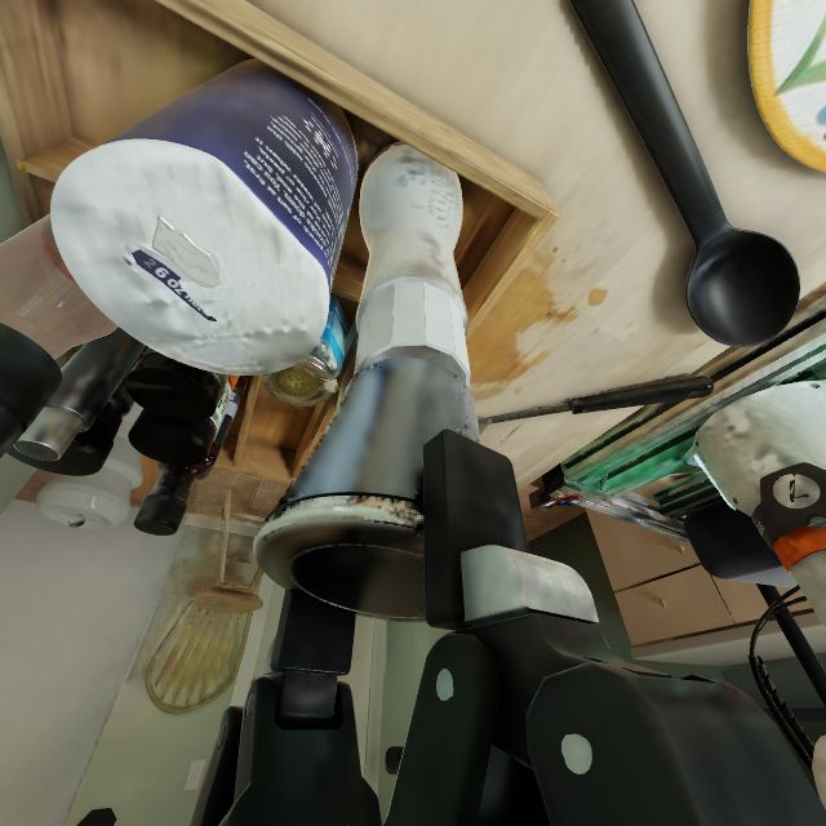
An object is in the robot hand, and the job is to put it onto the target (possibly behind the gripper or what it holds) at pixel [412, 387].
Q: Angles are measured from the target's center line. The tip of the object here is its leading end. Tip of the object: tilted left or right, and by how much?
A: Right by 7°

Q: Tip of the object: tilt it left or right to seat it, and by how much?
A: Left by 7°

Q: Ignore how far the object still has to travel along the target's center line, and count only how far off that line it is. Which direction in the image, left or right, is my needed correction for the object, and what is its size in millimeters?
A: Right, 1.1 mm
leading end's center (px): [409, 410]
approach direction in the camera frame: [-0.01, -0.77, 0.64]
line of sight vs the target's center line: 46°
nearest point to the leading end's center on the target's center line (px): [412, 398]

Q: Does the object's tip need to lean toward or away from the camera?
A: It needs to lean toward the camera.

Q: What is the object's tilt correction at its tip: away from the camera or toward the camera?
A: The tip needs 4° toward the camera.
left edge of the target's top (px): [354, 387]
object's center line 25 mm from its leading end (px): [400, 466]
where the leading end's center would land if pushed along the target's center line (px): [409, 399]

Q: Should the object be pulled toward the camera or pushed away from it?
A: pulled

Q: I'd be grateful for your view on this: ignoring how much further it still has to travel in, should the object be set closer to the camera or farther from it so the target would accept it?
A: closer
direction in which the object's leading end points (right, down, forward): [0.11, -0.71, 0.69]
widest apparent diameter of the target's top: 114 px
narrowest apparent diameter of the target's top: 80 px
